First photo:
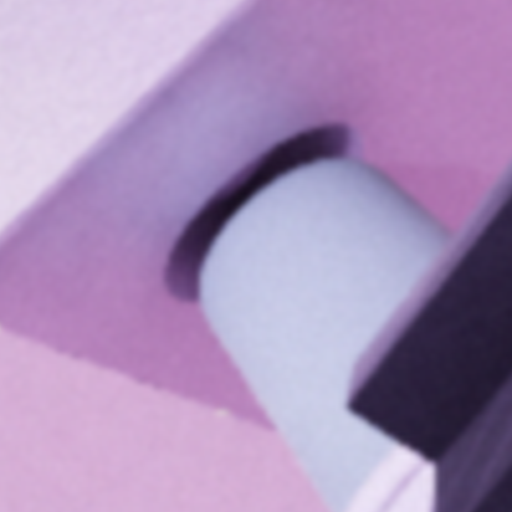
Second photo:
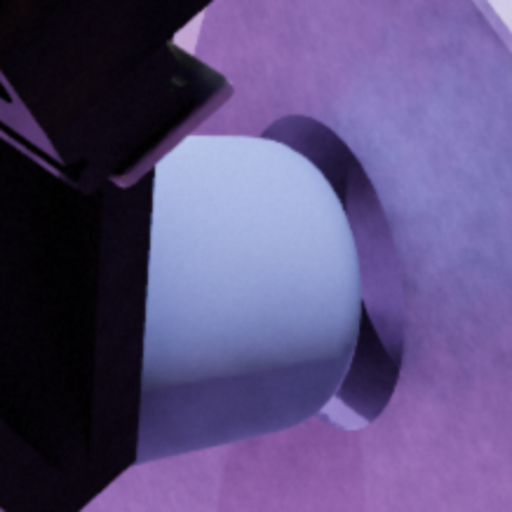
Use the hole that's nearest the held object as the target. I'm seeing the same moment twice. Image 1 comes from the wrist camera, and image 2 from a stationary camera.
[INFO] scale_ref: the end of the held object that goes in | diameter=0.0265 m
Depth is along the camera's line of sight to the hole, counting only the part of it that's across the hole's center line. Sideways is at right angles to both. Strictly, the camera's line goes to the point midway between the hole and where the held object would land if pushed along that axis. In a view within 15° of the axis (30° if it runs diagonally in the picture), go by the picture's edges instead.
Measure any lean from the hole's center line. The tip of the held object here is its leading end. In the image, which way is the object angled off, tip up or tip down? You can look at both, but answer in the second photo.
Tip down

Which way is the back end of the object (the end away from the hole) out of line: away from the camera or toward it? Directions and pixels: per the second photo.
Toward it
